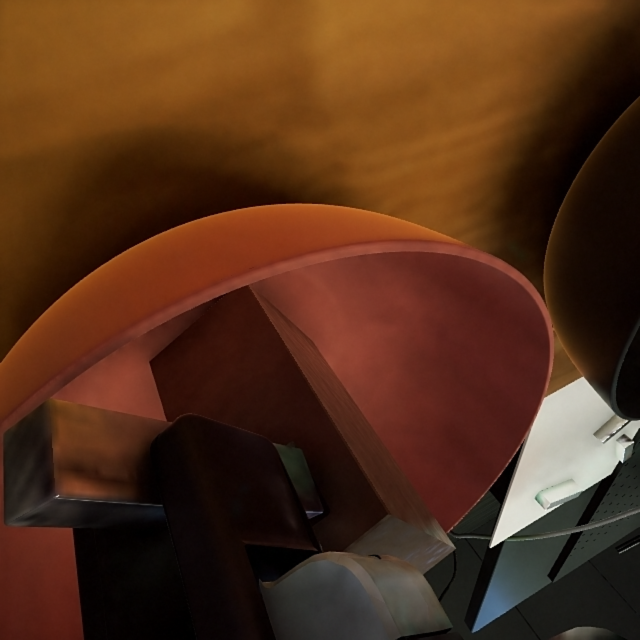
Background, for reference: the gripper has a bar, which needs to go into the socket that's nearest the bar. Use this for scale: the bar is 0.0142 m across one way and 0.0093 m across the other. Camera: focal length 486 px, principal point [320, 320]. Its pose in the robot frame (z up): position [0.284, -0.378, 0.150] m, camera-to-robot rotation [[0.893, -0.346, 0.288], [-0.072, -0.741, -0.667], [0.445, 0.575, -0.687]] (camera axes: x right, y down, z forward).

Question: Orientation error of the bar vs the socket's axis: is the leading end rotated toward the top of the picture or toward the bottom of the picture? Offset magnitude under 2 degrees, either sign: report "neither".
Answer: up

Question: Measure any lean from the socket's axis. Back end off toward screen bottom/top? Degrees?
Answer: Toward screen bottom, 9.6°

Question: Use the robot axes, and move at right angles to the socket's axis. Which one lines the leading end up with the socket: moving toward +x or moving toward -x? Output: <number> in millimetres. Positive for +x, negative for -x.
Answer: -3.7

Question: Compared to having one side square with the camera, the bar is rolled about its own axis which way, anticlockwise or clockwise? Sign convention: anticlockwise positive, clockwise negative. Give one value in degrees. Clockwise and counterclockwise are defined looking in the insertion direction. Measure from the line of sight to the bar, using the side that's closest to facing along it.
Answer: 29.6

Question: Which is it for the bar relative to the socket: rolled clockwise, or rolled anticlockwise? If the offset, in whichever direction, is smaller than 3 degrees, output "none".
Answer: clockwise

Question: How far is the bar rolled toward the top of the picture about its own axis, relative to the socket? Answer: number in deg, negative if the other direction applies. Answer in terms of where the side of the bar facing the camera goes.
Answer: -12.0

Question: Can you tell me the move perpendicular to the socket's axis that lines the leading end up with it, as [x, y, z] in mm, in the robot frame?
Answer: [-3.7, -2.0, -2.7]

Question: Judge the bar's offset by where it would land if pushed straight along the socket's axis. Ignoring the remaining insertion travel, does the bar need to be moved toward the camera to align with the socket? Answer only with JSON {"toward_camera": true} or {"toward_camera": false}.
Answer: {"toward_camera": false}

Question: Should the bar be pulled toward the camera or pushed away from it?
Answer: pushed

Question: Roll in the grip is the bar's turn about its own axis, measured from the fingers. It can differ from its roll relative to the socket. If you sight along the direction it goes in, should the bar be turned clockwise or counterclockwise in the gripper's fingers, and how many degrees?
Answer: Counterclockwise, 9.8 degrees

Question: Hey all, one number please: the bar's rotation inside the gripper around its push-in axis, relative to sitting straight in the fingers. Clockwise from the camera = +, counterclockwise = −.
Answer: 9.8°

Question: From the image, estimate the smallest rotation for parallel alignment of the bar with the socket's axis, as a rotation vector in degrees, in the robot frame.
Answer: [-7, -4, -6]

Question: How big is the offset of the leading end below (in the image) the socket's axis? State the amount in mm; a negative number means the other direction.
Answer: -2.0

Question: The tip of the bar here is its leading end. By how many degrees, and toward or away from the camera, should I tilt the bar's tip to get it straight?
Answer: 3.1 degrees, toward the camera.
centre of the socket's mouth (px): [285, 494]
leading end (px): [296, 488]
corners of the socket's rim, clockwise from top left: [245, 479], [293, 439], [331, 511], [276, 556]
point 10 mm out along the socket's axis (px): [258, 483]
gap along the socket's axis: 3.6 mm
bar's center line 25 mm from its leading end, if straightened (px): [220, 454]
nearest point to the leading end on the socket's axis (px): [276, 490]
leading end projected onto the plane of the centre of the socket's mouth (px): [305, 492]
